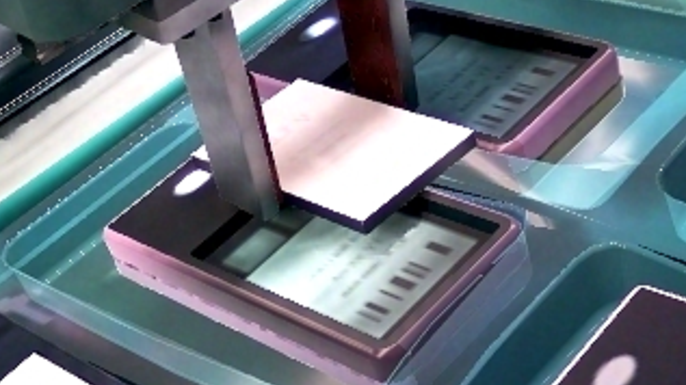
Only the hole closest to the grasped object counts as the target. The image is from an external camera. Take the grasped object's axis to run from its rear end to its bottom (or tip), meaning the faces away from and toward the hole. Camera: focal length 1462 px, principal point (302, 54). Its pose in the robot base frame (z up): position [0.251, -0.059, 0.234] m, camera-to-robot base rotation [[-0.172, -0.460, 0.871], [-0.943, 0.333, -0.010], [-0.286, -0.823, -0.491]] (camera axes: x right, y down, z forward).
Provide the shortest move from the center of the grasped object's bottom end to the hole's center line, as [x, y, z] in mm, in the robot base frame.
[-32.2, 5.1, 0.0]
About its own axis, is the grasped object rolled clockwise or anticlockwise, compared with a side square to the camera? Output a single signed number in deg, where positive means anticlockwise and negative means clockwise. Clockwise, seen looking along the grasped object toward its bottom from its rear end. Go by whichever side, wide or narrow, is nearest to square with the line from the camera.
35
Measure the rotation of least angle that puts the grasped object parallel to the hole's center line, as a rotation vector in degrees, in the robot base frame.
[-2, -2, 0]
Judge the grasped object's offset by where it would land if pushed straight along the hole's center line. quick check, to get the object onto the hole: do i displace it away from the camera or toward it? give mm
toward the camera, 32.2 mm
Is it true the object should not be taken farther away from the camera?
Yes
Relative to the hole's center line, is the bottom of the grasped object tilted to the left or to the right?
Left
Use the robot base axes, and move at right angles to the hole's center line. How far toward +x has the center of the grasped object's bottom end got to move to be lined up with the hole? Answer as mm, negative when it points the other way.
-32.2
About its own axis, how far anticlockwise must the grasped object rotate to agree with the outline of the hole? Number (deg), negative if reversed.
1
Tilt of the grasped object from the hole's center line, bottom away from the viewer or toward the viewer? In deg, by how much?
Toward, 2 degrees
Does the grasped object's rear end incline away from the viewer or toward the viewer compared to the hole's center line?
Away
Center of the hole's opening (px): (339, 240)
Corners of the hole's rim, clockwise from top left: (186, 254), (303, 155), (504, 224), (384, 343)
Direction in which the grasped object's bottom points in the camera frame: [0.26, 0.85, 0.45]
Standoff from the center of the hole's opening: 2.2 mm
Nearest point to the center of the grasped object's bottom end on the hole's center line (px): (337, 233)
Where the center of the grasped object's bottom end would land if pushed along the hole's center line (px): (334, 163)
